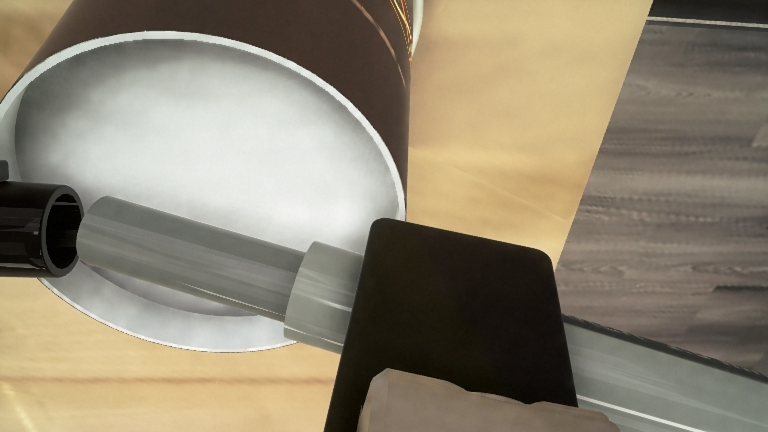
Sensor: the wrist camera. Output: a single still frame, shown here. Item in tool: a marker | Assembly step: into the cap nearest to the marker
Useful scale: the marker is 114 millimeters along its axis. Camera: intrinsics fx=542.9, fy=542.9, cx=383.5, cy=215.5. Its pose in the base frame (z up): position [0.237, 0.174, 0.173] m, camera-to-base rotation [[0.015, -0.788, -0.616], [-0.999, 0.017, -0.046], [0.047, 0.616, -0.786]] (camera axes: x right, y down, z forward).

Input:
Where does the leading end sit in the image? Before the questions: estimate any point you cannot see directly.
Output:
[100, 229]

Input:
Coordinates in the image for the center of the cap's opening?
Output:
[65, 231]

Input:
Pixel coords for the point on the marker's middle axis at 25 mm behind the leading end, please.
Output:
[288, 284]

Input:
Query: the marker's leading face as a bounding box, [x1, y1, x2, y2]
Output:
[76, 195, 121, 263]

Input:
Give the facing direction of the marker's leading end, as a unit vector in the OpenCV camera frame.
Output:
[-0.96, -0.27, 0.06]

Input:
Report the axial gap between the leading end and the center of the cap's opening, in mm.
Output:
7.1

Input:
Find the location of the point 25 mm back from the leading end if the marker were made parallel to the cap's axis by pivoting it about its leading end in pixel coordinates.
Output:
[299, 237]

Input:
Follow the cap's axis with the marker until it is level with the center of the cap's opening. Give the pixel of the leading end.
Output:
[40, 227]

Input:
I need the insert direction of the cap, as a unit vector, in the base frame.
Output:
[0.08, 1.00, 0.01]

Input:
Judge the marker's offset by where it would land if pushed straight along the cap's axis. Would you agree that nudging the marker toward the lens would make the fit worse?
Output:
Yes

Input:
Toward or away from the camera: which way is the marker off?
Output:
Toward the camera

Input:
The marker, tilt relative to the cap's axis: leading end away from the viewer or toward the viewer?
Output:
away

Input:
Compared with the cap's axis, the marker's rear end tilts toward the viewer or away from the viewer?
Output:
toward

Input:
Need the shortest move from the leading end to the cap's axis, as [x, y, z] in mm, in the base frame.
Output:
[-4.5, 0.4, -4.7]

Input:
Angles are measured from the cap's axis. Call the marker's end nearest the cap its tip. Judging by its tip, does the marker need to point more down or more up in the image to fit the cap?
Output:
down

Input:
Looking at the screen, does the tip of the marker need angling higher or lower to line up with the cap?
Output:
Lower

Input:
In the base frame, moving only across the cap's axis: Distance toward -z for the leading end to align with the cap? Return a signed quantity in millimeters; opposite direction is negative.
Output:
4.7
